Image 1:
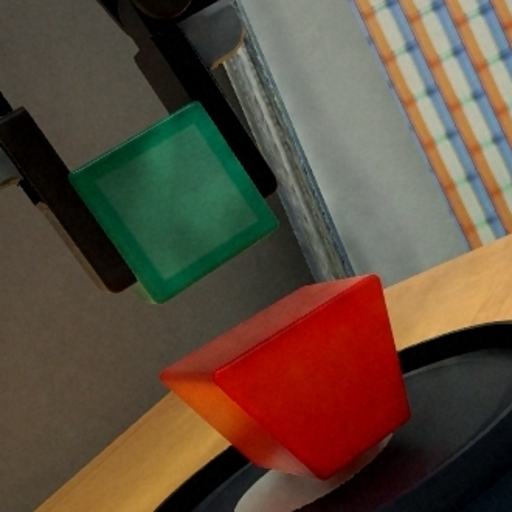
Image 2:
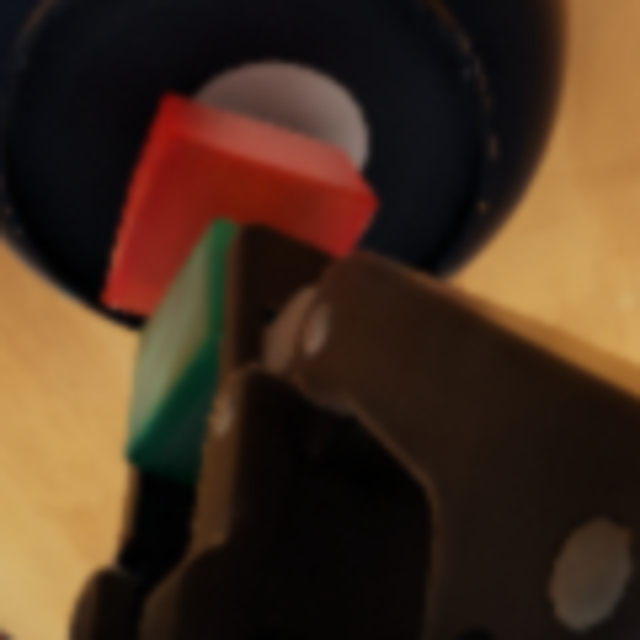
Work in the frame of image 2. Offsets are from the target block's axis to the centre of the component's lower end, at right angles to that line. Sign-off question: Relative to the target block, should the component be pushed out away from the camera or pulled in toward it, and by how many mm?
Out away from the camera, 2.5 mm

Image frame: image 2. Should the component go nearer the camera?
No

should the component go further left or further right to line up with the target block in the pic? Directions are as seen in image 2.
further left

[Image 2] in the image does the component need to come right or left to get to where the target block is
left

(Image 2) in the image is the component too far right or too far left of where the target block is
too far right

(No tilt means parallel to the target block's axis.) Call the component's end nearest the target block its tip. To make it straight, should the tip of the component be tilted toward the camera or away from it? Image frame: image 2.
The tip should be tilted 4° toward the camera.

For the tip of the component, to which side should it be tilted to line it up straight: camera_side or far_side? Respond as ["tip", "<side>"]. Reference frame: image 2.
["tip", "camera_side"]

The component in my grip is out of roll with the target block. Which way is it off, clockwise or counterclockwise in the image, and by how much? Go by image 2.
Clockwise, by 9°.

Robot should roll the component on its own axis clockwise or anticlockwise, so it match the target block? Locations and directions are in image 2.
anticlockwise

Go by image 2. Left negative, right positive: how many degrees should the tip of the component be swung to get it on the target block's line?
2°

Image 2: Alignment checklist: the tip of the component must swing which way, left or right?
right

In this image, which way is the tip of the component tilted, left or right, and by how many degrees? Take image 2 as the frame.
Left, 2 degrees
